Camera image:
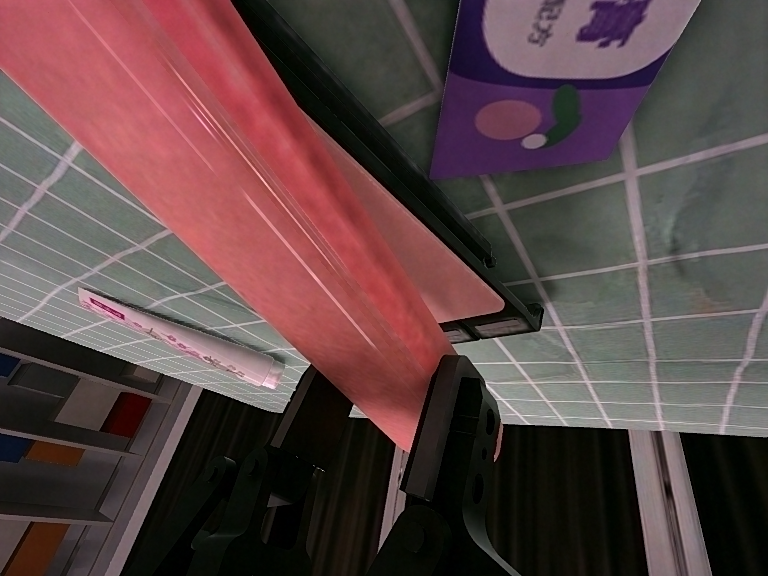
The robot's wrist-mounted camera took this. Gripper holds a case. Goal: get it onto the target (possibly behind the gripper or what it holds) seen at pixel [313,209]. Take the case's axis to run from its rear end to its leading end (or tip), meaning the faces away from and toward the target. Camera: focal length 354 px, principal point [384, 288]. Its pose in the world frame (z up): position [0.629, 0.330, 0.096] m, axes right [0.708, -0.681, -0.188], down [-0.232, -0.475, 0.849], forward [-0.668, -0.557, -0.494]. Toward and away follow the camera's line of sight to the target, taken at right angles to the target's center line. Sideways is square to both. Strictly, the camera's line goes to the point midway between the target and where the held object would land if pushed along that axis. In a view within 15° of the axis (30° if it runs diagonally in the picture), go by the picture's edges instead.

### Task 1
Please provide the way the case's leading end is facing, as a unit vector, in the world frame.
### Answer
[0.05, -0.23, -0.97]
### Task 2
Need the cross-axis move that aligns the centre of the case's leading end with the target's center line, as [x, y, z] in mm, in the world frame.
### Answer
[-13.7, 3.2, 0.0]
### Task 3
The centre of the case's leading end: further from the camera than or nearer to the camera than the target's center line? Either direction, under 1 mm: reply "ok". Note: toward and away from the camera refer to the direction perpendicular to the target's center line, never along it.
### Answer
Nearer
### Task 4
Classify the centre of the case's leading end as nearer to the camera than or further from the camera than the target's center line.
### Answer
Nearer
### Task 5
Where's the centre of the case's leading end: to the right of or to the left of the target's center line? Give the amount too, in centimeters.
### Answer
Right, 0.87 cm
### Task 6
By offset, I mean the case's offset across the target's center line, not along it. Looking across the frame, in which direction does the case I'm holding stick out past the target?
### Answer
To the right.
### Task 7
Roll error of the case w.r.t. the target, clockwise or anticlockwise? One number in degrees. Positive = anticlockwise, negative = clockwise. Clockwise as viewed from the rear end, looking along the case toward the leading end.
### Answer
-10
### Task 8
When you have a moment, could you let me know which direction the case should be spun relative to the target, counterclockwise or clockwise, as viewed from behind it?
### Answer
Counterclockwise
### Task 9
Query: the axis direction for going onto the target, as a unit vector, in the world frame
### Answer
[0.00, 0.00, -1.00]
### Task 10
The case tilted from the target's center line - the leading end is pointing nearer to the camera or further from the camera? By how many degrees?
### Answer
Further, 3°
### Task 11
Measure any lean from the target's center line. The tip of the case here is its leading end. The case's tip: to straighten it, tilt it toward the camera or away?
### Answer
Toward, by 3°.
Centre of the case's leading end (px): [326, 261]
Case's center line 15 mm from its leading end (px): [298, 301]
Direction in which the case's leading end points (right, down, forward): [0.37, -0.73, 0.58]
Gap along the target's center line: 2.38 cm
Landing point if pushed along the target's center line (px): [346, 198]
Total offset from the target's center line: 1.40 cm
